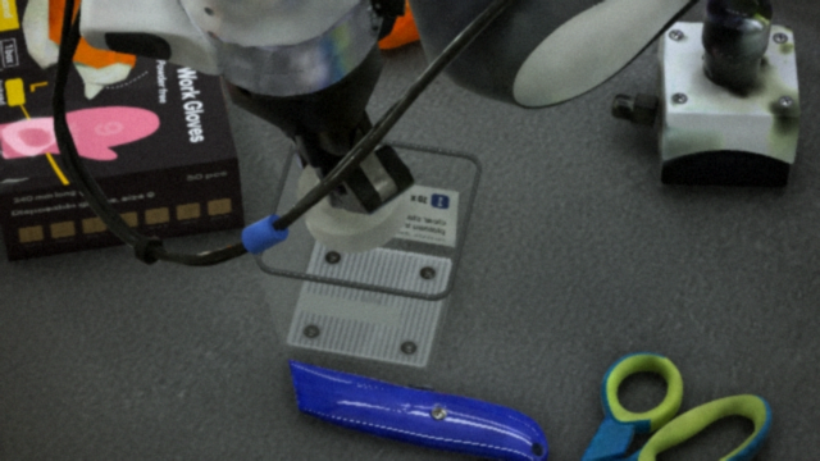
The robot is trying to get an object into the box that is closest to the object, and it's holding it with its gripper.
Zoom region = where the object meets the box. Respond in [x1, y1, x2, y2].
[150, 61, 550, 461]
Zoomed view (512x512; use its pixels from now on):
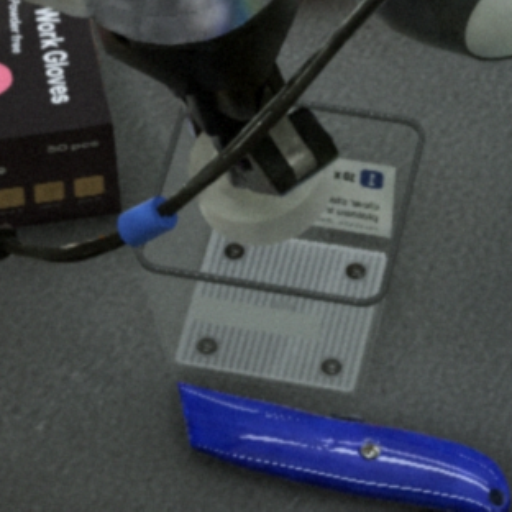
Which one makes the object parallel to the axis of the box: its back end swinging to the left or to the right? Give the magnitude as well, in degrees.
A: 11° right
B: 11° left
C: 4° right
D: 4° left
A
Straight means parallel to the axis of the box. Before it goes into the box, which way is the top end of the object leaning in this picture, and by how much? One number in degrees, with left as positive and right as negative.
11°
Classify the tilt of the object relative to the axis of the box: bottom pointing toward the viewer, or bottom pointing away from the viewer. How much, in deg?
11° away
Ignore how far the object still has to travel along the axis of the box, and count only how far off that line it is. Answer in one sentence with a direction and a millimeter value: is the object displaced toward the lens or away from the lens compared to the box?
It is displaced 5.0 mm toward the lens.
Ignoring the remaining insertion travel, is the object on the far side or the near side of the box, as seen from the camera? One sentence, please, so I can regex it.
It is on the near side.
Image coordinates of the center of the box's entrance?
(282, 190)
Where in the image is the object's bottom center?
(265, 185)
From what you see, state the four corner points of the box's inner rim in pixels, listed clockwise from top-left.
(192, 85), (423, 122), (378, 301), (137, 261)
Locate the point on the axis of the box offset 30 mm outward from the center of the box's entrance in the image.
(283, 139)
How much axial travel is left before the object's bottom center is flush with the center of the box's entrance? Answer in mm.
8.4 mm
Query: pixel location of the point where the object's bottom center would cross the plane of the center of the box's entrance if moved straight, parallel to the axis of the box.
(265, 199)
